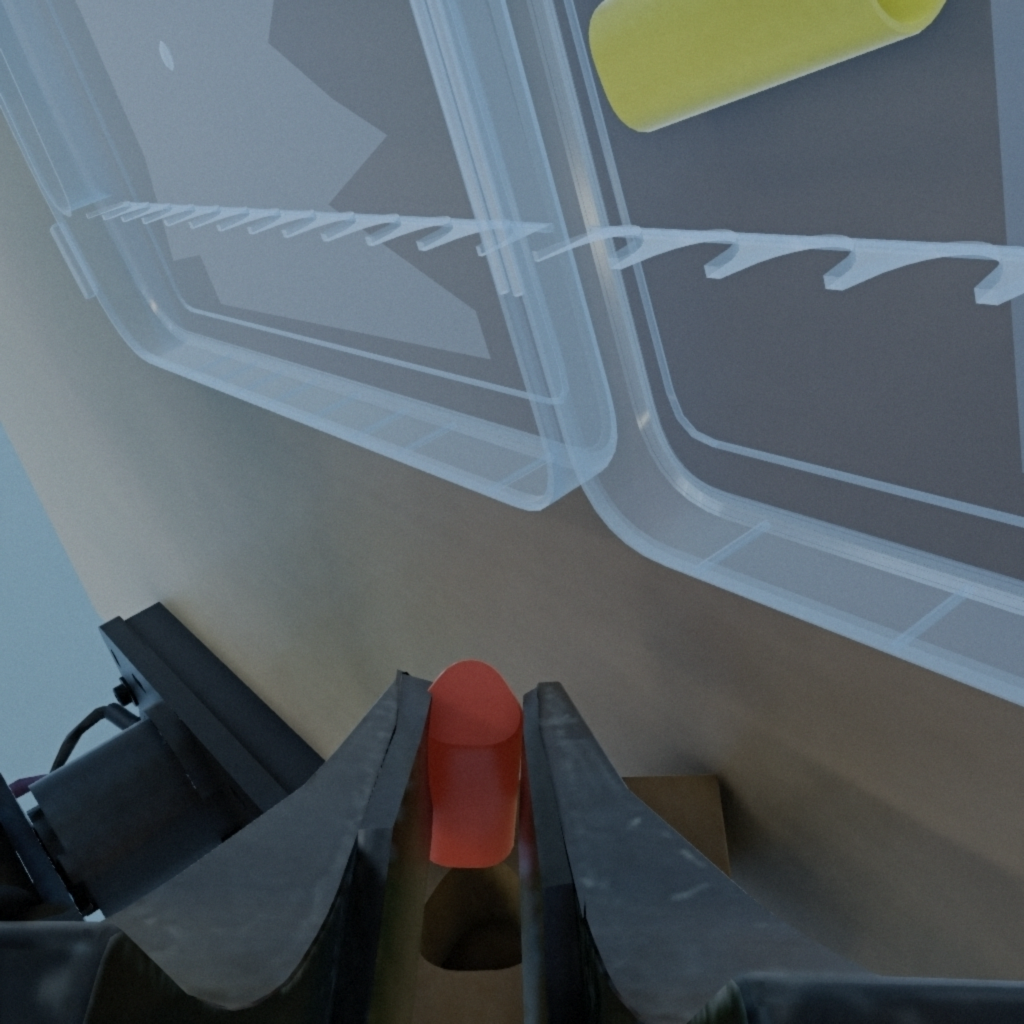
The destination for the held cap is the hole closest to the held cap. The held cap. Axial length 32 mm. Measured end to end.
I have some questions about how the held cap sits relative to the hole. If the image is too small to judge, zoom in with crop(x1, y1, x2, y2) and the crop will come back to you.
crop(180, 574, 630, 1024)
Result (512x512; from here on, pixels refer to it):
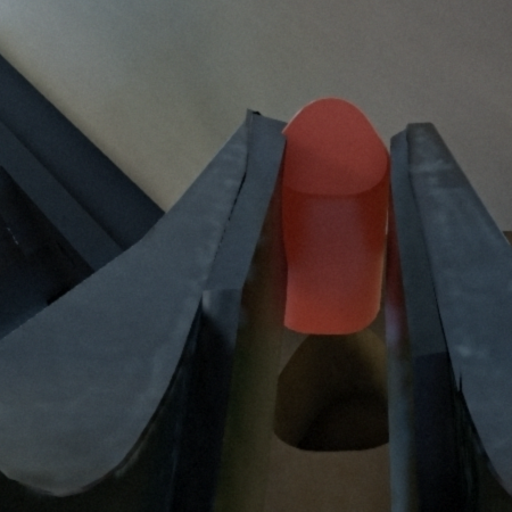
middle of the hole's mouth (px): (339, 390)
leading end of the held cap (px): (326, 289)
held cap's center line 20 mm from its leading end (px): (328, 208)
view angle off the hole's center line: 29°
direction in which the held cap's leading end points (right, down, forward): [-0.04, 0.64, 0.77]
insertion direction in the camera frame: [0.07, 0.73, 0.68]
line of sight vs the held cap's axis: 25°
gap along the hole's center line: 0.017 m
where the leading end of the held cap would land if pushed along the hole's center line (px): (338, 362)
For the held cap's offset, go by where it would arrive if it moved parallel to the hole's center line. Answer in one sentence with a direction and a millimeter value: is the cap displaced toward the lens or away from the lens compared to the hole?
It is displaced 4 mm away from the lens.
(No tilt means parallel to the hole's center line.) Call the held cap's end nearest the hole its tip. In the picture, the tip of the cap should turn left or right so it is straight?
right
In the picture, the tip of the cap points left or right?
left
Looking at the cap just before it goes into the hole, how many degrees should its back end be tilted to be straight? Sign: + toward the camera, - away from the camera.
-8°
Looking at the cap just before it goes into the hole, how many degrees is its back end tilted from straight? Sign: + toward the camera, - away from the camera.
+8°
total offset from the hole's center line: 0.004 m
